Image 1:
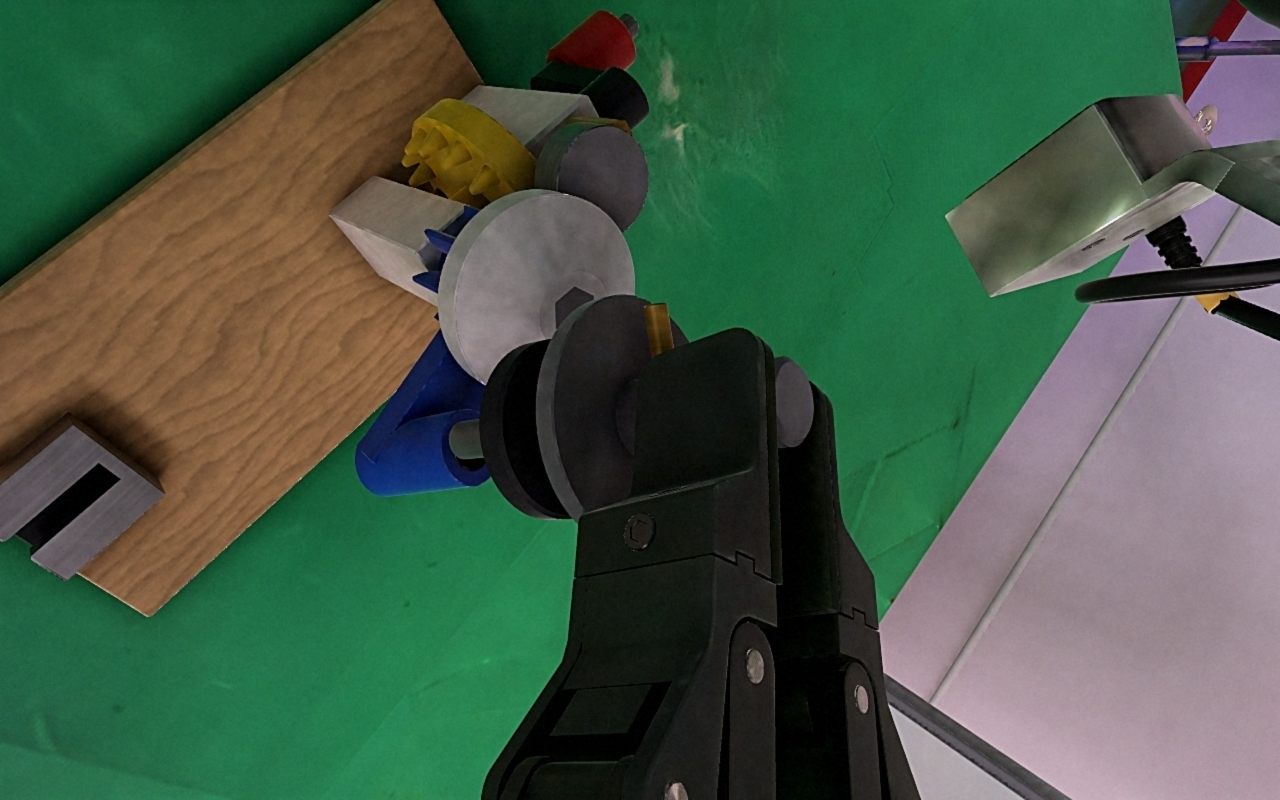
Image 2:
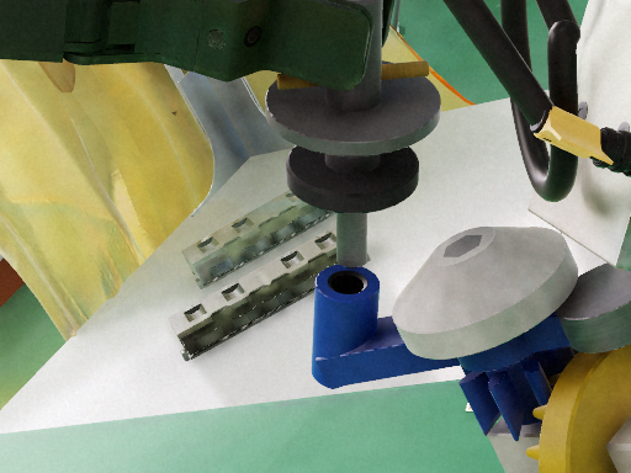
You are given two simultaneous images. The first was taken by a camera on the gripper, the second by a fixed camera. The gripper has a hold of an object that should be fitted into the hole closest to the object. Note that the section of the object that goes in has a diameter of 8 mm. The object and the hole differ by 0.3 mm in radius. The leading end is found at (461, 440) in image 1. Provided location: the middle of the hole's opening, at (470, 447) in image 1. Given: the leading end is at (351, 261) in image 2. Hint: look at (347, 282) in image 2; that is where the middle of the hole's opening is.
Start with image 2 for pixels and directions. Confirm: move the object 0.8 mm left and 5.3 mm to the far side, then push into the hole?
No. That move goes the wrong way. Move the object 0.8 mm left and 5.3 mm to the near side. Then guide it straight in.
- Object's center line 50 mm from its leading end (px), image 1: (646, 418)
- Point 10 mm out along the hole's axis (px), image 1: (503, 443)
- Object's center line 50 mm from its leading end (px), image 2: (353, 94)
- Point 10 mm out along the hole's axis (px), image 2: (348, 251)
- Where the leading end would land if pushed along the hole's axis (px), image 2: (351, 271)
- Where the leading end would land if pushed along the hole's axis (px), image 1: (451, 441)
